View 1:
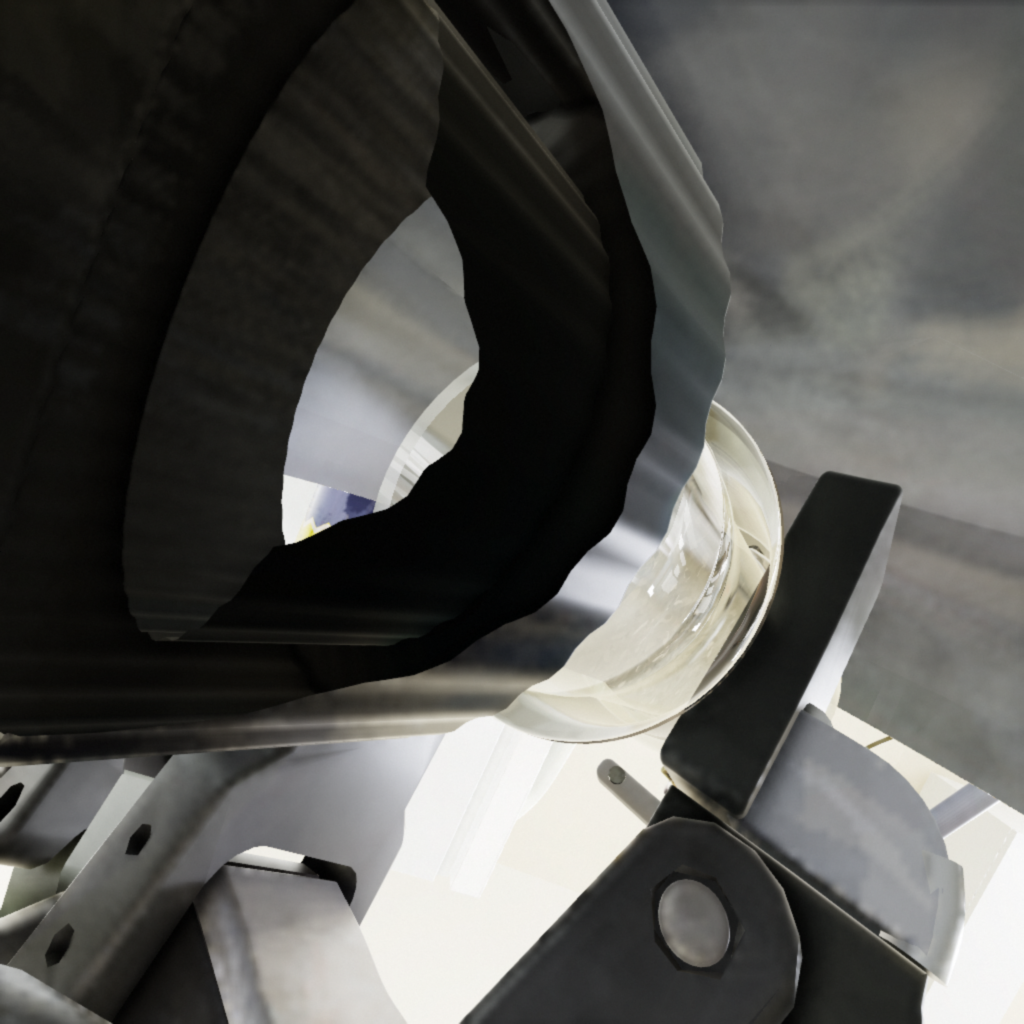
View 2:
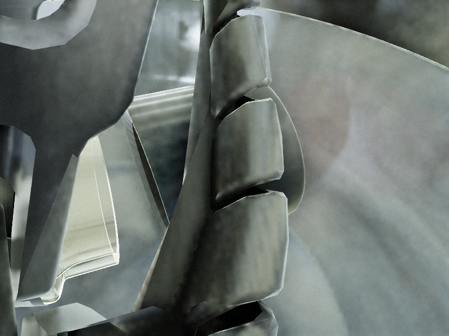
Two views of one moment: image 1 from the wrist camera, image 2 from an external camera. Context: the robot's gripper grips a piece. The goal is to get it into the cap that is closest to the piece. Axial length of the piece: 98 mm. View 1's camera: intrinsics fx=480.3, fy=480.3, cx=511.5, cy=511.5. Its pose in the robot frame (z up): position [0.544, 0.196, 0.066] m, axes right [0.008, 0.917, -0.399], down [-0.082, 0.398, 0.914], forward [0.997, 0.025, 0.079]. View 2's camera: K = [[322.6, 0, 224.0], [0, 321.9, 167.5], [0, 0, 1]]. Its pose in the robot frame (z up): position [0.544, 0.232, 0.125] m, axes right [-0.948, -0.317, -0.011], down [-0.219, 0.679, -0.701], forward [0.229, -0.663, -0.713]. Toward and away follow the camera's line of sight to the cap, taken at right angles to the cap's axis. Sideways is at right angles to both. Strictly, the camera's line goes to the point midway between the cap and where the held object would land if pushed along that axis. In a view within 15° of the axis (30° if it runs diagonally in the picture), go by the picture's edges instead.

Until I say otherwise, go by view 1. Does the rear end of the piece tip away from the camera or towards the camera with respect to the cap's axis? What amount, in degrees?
0 degrees
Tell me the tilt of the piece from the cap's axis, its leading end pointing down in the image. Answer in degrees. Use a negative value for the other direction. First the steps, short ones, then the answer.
Leading end at [498, 479]
50 mm back along its center line: [669, 615]
If it were straight, that would be at [699, 561]
The difference has a component of 61.4 px down in the image
At about 6.03 px/mm, that's 61.4 / 6.03 = 10.2 mm
Its rear end leans asin(10.2 / 50) = 12° that way, so its leading end points up in the image
Answer: -12
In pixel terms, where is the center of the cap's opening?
[415, 406]
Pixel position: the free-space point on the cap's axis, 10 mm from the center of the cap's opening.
[504, 449]
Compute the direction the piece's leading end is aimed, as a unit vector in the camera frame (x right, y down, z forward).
[-0.55, -0.40, -0.74]
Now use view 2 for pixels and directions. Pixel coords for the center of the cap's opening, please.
[148, 186]
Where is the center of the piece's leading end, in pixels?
[103, 194]
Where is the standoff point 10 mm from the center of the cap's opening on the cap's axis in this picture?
[108, 199]
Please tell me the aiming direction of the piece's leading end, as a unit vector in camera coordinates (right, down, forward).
[0.89, -0.16, 0.43]
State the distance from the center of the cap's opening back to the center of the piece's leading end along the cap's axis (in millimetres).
10.5 mm
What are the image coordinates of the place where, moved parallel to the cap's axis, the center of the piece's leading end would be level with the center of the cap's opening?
[147, 179]
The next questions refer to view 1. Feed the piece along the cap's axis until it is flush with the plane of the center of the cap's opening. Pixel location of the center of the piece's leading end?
[402, 441]
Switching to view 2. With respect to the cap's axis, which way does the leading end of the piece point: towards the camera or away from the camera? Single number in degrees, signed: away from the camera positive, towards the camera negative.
8
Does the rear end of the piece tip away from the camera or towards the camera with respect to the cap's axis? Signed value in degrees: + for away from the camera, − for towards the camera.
-8
